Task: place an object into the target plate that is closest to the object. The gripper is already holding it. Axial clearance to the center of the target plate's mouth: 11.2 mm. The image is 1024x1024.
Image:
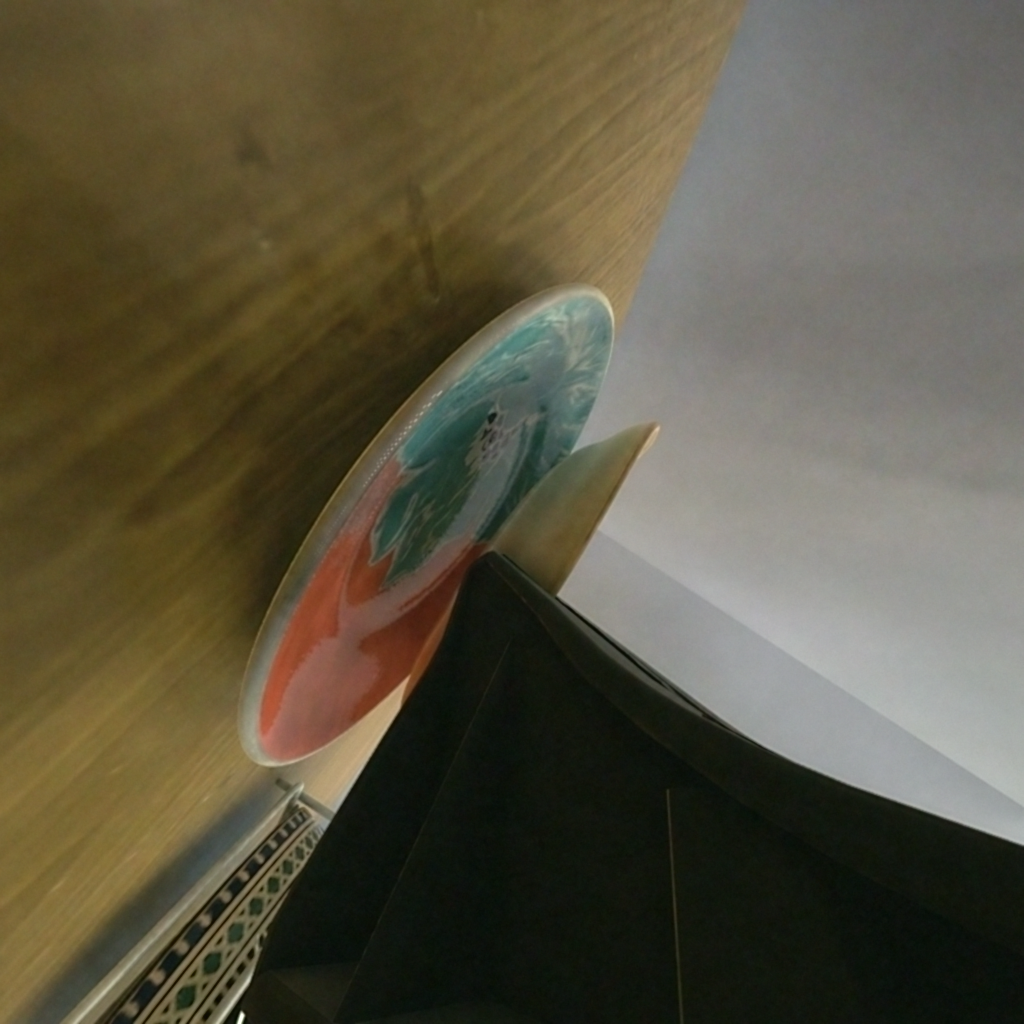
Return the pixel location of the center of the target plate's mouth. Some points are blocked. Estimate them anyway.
(485, 534)

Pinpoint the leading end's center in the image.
(499, 566)

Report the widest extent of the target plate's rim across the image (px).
535 px

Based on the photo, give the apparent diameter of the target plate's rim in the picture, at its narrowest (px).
148 px

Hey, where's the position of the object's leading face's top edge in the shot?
(569, 467)

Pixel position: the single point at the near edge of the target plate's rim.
(397, 452)

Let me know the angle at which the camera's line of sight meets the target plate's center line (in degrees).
78°

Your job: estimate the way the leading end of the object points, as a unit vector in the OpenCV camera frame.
[-0.81, -0.55, 0.19]

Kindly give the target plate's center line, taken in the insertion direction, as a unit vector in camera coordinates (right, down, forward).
[-0.81, -0.55, 0.19]

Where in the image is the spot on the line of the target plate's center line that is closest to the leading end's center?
(504, 547)

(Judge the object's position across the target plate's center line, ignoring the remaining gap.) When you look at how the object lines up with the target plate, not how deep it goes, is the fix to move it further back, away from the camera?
No

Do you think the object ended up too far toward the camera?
No

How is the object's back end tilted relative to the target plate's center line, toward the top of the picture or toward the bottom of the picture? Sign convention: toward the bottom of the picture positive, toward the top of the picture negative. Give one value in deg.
0

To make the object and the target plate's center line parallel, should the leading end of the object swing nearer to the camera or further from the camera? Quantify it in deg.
0°

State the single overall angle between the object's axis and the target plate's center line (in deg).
0°
